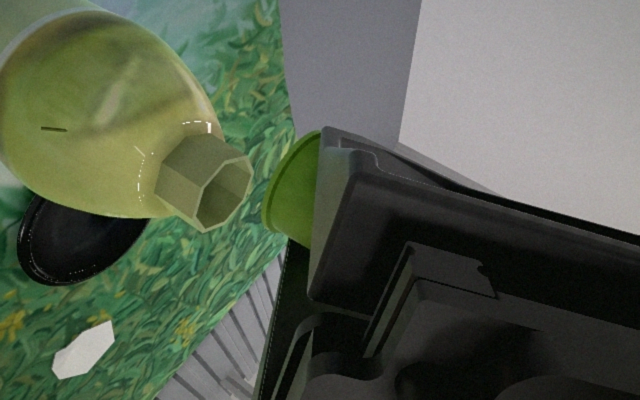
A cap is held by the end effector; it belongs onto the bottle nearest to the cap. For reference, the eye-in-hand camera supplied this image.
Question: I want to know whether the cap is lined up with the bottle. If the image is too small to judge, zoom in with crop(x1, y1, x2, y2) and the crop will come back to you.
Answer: crop(130, 50, 380, 300)
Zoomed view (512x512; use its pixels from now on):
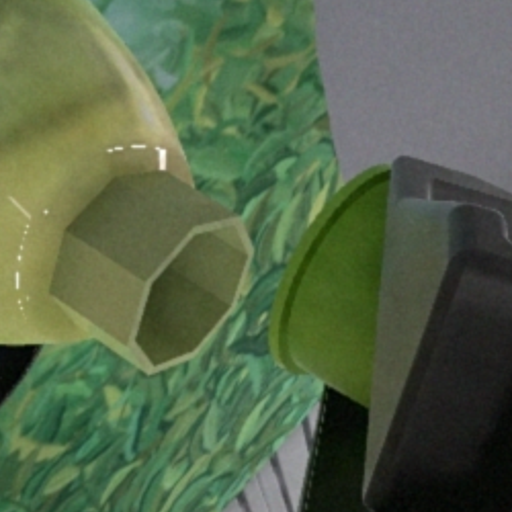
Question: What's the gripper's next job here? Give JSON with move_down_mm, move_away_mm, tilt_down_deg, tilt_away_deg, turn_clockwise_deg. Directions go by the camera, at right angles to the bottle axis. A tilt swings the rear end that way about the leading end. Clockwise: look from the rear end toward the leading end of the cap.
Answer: {"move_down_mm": 14.6, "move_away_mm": -0.7, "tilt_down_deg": 1, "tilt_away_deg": 1, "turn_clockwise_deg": 0}
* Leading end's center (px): [343, 269]
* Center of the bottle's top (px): [194, 296]
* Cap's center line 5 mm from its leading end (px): [371, 285]
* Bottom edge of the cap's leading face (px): [282, 370]
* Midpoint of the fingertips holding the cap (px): [405, 272]
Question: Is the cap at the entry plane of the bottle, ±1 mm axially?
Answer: No
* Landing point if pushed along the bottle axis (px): [249, 213]
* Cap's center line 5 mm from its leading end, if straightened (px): [371, 286]
